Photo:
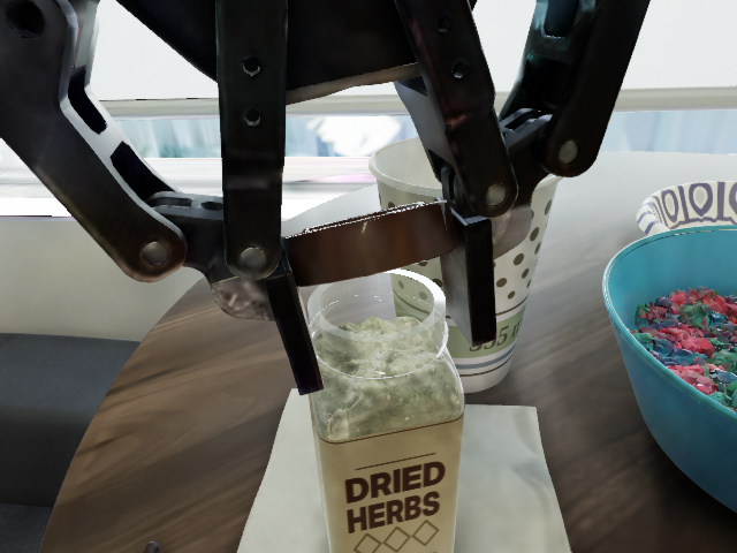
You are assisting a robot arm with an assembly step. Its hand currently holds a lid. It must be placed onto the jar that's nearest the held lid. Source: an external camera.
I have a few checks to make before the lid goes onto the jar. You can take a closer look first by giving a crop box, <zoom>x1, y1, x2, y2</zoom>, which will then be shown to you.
<zoom>210, 130, 490, 410</zoom>
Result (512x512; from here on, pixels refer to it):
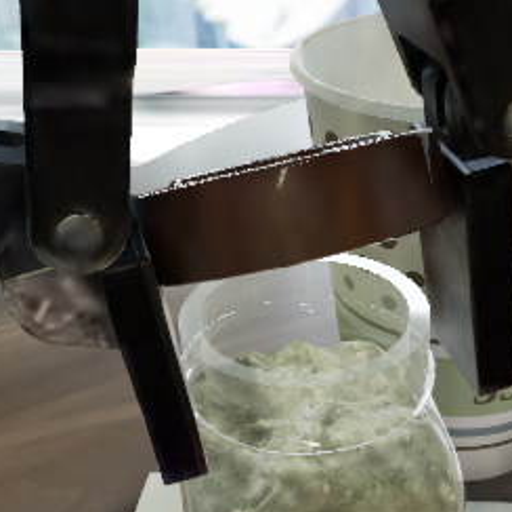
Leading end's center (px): (300, 245)
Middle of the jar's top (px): (304, 311)
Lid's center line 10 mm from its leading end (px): (284, 177)
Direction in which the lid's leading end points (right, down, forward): [0.23, 0.97, 0.12]
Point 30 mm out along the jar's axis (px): (297, 124)
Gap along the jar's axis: 12 mm
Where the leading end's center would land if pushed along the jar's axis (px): (303, 315)
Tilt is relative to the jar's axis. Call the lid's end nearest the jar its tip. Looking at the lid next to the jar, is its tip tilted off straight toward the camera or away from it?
Its tip is tilted off toward the camera.
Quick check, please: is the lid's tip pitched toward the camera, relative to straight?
Yes
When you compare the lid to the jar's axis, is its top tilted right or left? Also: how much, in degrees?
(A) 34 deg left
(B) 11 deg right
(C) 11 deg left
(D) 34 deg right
C
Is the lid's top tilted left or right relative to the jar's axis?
Left
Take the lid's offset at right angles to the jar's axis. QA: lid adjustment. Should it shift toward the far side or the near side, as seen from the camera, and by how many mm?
Far side, 1 mm
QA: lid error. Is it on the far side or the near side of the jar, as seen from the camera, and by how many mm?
Near side, 1 mm
